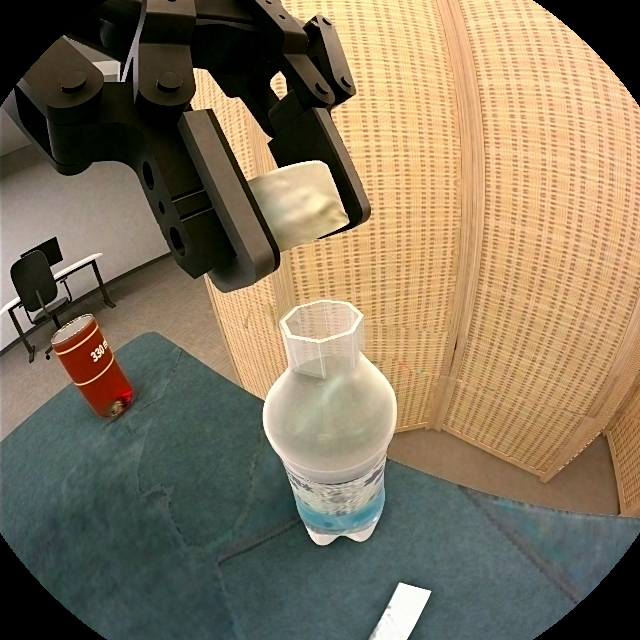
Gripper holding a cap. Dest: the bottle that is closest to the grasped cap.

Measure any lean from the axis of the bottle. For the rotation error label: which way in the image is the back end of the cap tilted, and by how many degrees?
Left, 12.3°
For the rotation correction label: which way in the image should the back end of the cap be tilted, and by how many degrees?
Right, 12.3°
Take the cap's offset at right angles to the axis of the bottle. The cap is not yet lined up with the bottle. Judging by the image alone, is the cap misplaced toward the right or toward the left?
Toward the left
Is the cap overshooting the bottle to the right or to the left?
left
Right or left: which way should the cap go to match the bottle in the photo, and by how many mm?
Right, 5.0 mm
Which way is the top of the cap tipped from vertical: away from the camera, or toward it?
away
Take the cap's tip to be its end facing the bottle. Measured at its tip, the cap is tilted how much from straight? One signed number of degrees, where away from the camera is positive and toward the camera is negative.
-6.5°
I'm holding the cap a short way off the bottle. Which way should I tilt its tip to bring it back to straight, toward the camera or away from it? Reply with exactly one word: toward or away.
away
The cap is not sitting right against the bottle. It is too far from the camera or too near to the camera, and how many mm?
Too near to the camera, by 1.8 mm.
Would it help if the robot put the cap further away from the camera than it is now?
Yes
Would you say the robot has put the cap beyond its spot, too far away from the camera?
No
